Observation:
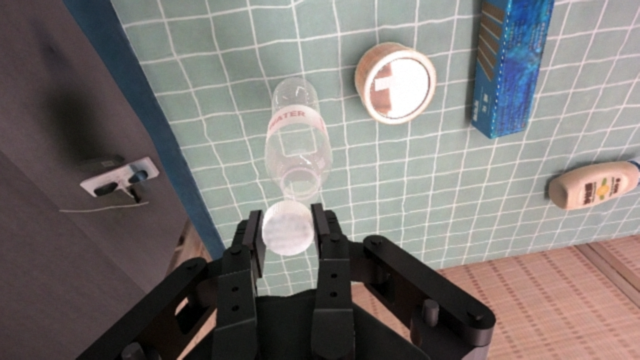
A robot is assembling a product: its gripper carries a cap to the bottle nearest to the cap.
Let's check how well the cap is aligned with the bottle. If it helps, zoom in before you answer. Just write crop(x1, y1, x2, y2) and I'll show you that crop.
crop(220, 140, 340, 260)
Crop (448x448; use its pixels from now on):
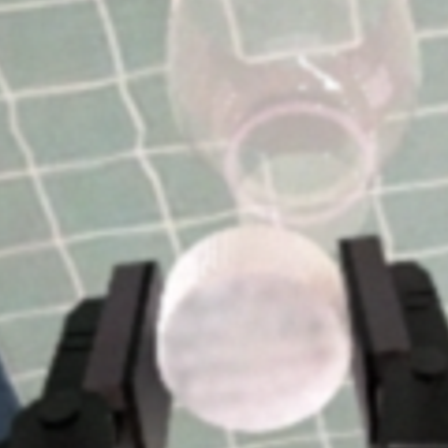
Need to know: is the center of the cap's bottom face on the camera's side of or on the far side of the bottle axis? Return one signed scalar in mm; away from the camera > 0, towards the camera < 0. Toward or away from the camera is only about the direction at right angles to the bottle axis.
-6.2
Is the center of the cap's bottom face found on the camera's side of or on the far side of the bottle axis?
Camera's side
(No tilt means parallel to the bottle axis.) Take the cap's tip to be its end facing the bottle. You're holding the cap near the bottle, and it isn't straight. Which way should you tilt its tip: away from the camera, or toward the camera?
toward
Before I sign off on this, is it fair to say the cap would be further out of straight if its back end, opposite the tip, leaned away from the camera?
No
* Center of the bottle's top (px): x=302, y=206
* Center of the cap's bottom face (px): x=255, y=308
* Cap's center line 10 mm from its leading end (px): x=255, y=340
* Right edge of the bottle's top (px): x=369, y=204
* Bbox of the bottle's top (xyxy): [234, 151, 368, 257]
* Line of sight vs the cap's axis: 30°
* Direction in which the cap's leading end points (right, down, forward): [-0.10, -0.36, 0.93]
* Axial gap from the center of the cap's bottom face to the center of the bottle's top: 34.7 mm
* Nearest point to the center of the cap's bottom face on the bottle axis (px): x=309, y=333
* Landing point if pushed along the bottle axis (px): x=255, y=182
